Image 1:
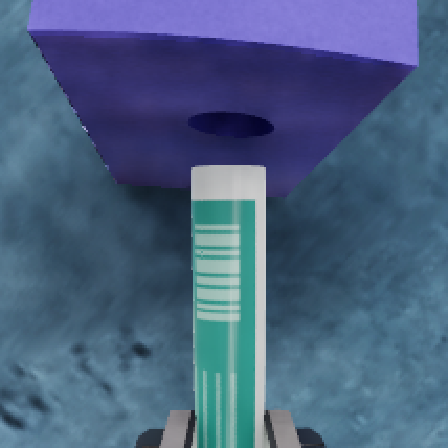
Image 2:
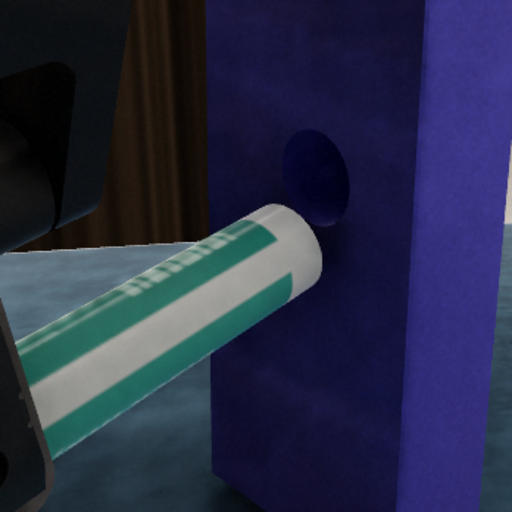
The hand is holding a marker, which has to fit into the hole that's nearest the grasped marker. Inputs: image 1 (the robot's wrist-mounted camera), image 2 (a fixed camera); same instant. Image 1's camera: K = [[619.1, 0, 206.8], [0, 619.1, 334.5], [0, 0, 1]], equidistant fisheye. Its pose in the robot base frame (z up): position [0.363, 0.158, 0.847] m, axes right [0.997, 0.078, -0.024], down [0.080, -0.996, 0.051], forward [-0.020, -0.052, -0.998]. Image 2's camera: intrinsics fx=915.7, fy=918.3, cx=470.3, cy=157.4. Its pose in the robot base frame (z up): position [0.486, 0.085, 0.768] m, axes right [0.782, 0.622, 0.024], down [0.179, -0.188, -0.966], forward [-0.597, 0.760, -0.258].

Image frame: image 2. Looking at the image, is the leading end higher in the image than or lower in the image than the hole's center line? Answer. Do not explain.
Lower

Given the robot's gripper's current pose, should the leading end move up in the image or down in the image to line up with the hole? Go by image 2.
Up

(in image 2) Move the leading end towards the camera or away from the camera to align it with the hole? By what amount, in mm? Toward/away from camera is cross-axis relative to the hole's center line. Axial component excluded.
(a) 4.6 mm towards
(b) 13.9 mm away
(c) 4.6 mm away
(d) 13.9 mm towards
a

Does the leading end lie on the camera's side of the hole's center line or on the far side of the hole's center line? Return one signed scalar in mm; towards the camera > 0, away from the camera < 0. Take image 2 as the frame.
-4.6

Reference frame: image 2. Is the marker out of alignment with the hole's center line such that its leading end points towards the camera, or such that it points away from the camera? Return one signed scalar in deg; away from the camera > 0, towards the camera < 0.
0.9

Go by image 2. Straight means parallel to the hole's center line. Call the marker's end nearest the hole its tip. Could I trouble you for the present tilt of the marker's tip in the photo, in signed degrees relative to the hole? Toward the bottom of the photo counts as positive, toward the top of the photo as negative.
-10.2°

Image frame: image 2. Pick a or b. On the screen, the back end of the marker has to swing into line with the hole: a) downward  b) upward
b
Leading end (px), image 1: (228, 167)
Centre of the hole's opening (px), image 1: (230, 125)
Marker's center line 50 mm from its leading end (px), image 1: (229, 380)
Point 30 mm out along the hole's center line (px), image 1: (219, 265)
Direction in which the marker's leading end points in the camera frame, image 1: [-0.01, -0.98, -0.21]
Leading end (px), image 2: (288, 245)
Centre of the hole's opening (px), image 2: (314, 178)
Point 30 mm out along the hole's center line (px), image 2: (174, 216)
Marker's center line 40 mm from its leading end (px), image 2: (102, 358)
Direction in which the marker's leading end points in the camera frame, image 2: [0.55, -0.35, 0.76]
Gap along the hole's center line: 6.7 mm
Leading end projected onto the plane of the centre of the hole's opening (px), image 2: (316, 236)
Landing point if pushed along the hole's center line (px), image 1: (230, 139)
